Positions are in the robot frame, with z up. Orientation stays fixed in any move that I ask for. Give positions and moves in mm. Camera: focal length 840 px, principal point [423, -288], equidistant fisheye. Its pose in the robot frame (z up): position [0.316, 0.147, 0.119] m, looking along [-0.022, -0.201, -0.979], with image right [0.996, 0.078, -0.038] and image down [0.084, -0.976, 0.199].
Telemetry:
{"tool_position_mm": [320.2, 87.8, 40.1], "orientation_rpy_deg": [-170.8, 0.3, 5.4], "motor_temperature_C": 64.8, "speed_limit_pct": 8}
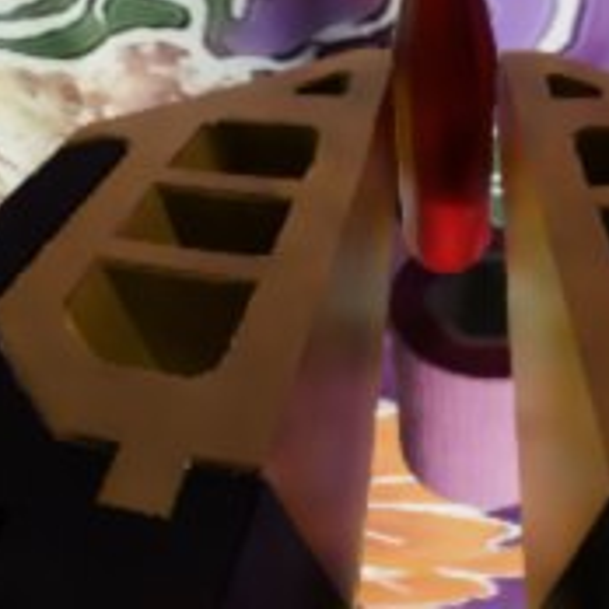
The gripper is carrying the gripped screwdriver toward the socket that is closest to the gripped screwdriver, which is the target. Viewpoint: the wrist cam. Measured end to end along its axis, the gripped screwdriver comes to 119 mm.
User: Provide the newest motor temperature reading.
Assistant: 64.8 C
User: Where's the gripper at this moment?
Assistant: [320.2, 87.8, 40.1]
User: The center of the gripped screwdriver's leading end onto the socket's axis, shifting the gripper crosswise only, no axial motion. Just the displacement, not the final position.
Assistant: [6.2, 0.6, 3.1]
